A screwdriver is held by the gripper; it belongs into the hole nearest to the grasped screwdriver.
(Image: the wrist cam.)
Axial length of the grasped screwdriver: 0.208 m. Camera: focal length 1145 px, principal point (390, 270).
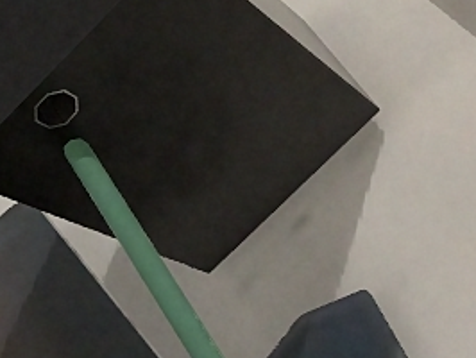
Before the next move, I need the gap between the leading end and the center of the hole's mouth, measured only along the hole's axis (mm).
2.1

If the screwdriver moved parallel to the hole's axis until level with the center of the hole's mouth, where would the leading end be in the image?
(71, 141)

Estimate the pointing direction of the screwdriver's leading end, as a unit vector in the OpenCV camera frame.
[-0.52, -0.64, 0.57]

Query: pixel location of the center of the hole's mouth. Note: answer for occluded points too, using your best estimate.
(57, 109)

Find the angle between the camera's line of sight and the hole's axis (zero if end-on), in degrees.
50

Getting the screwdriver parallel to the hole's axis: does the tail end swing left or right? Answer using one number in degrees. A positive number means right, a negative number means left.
+1

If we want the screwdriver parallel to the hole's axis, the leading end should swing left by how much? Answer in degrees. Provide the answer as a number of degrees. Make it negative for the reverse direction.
+1

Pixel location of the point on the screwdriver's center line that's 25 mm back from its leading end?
(128, 231)

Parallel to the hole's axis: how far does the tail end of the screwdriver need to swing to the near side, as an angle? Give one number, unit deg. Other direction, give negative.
-11

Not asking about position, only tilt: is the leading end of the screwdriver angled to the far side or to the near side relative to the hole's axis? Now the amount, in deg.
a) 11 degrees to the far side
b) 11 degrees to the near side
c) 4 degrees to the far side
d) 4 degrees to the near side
a

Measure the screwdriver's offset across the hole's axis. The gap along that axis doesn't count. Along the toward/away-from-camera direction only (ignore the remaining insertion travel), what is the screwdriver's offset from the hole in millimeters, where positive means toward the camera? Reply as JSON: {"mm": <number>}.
{"mm": -9.8}

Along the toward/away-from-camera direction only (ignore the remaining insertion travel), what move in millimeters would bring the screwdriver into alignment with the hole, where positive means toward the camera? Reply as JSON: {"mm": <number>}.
{"mm": 9.8}

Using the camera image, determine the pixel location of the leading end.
(76, 148)
